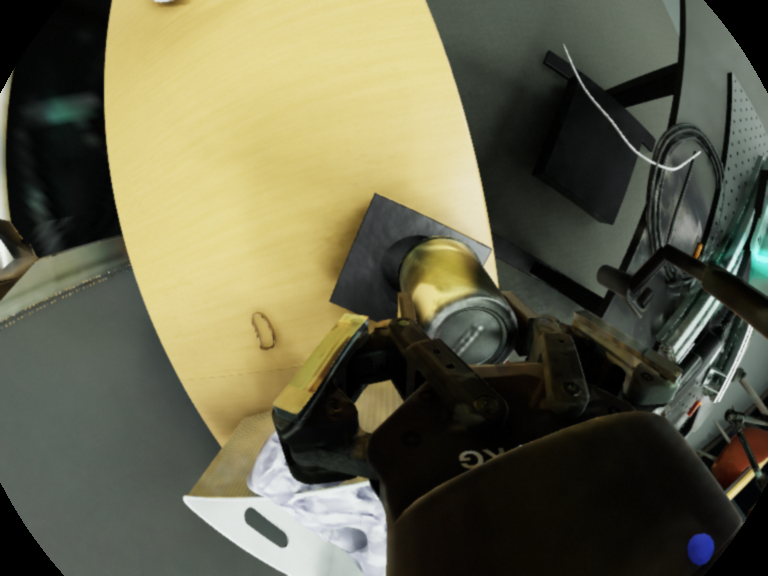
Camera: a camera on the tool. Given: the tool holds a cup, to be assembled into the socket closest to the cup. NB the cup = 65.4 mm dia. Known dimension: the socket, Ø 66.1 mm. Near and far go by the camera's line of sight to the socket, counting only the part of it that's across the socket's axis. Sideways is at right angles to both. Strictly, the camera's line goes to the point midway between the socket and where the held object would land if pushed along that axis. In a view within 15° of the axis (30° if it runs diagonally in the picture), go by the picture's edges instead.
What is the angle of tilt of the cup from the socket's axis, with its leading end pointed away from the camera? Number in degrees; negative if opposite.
-3
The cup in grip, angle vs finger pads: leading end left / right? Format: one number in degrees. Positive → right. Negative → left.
0
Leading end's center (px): (440, 278)
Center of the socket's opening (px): (419, 274)
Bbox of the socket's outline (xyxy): [379, 235, 458, 310]
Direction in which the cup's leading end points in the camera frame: [0.02, -0.35, 0.94]
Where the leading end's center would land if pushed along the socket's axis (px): (437, 270)
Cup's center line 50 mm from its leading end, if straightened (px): (451, 301)
